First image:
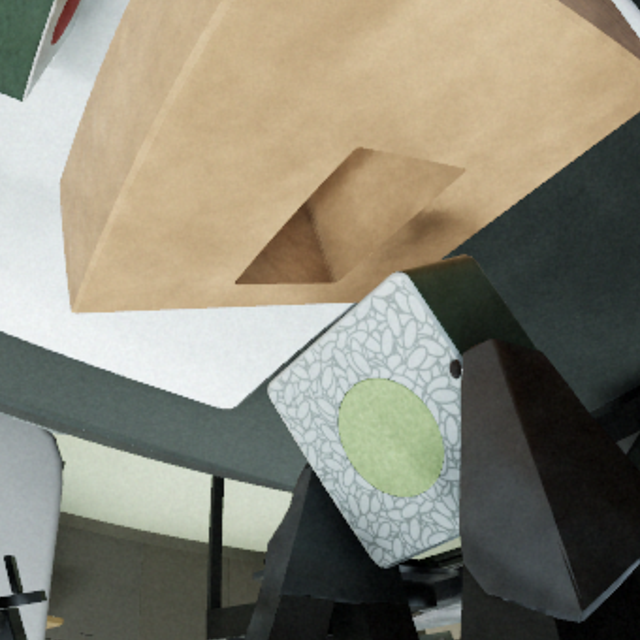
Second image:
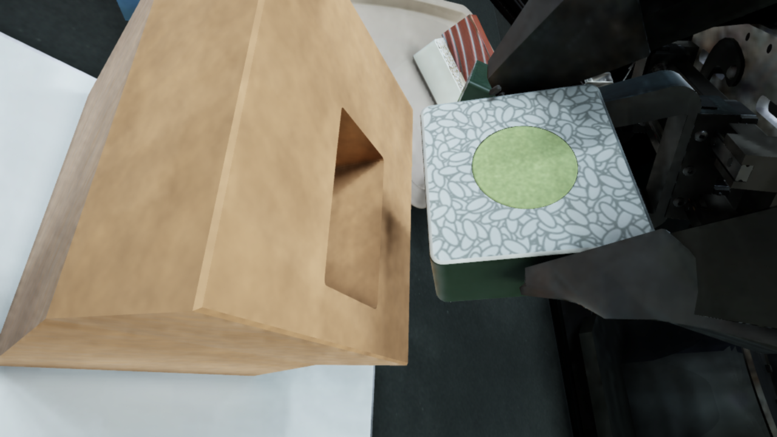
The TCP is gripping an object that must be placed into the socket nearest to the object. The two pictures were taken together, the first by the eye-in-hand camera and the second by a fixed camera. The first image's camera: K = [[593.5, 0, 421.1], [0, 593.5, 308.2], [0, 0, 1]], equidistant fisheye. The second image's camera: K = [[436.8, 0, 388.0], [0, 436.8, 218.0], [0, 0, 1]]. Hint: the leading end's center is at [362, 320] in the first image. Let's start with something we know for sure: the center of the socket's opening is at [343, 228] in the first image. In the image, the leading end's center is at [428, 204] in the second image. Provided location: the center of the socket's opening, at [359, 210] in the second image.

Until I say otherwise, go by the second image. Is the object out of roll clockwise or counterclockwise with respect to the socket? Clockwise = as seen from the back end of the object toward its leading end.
Clockwise
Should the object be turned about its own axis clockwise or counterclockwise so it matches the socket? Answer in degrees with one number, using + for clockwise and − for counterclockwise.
-6
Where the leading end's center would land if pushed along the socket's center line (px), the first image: [333, 232]
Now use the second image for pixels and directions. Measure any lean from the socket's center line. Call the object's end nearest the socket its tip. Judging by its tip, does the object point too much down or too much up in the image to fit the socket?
up
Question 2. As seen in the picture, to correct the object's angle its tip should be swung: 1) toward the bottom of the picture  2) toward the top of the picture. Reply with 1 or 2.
1
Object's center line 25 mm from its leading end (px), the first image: [445, 450]
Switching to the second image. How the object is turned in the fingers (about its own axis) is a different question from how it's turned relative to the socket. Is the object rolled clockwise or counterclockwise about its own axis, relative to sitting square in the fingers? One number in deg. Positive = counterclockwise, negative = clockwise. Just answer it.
-5
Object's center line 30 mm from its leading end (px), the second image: [576, 190]
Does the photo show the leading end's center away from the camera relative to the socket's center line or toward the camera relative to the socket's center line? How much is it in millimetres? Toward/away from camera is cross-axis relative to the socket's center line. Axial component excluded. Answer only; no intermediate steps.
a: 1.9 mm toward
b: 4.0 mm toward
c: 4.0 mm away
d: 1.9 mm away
a
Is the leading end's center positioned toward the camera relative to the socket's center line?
Yes
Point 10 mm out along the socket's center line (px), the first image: [361, 279]
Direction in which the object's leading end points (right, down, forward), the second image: [-0.99, 0.09, 0.13]
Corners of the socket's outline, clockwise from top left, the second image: [341, 105], [384, 159], [377, 310], [323, 284]
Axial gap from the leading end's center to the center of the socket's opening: 16.8 mm
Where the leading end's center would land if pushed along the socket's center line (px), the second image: [356, 213]
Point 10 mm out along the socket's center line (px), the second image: [400, 204]
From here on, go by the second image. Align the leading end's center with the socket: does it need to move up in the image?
Yes
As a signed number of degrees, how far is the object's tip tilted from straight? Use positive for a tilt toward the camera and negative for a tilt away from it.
+14°
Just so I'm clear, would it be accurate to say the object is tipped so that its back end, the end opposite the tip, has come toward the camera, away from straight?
No
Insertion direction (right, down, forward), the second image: [-0.92, 0.12, 0.37]
